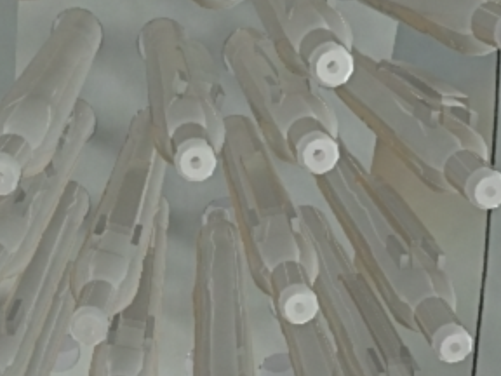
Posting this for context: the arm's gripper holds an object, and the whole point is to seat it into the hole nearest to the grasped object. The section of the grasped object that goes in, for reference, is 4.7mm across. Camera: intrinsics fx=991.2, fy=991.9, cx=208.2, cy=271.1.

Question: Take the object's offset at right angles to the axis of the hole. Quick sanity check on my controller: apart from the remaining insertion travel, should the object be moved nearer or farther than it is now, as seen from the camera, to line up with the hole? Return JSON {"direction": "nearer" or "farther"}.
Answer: {"direction": "farther"}
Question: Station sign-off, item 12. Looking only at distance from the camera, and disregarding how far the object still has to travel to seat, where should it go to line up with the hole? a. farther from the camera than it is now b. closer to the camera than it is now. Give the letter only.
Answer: a
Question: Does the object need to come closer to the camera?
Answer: No.
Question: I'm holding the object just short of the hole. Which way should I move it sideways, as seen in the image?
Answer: Right.
